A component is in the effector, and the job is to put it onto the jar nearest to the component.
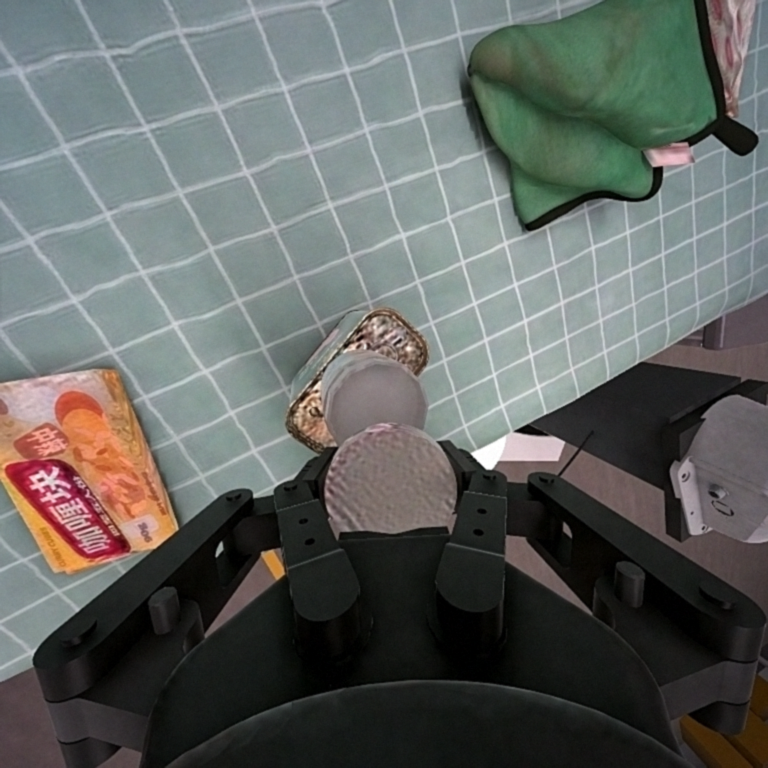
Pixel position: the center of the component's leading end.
(390, 481)
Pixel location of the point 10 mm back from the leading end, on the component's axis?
(390, 493)
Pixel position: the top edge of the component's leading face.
(390, 422)
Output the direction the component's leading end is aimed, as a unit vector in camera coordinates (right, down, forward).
[-0.01, -0.18, 0.98]
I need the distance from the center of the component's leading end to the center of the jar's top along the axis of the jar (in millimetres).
13.1 mm
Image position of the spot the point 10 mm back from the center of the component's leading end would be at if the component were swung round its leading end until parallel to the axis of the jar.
(397, 494)
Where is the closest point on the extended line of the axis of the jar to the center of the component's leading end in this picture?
(388, 423)
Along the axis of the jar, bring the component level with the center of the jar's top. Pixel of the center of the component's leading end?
(382, 466)
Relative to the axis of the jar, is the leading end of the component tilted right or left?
Right
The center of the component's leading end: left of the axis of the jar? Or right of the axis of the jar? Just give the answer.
Right
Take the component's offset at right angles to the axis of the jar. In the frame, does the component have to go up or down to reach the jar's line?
It has to go up in the frame.
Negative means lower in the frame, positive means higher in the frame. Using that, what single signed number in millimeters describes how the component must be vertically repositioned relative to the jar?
+27.7 mm
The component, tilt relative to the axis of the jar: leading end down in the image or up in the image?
Down
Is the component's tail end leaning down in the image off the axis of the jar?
No
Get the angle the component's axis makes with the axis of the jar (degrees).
16 degrees
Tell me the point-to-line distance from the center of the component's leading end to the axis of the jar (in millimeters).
27.7 mm
